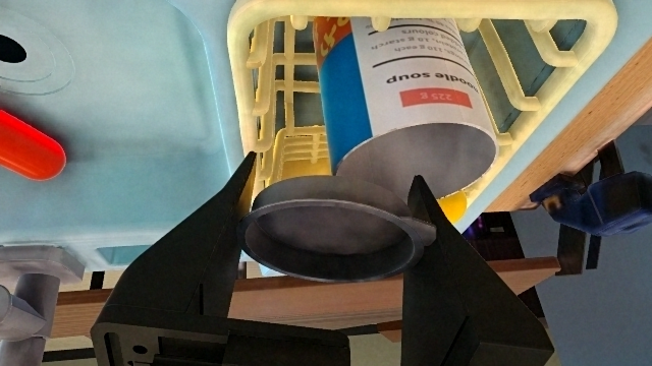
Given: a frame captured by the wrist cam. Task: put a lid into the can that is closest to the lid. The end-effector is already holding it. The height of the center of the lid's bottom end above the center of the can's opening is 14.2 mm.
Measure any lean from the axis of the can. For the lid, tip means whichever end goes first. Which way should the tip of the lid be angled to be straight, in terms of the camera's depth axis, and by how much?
Toward the camera, 6°
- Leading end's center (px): (331, 219)
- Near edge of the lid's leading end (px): (317, 174)
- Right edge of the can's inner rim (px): (495, 157)
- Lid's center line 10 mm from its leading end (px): (329, 244)
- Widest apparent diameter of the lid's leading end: 161 px
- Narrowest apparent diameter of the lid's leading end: 77 px
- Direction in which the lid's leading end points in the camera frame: [0.09, -0.83, 0.55]
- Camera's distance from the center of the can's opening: 16.6 cm
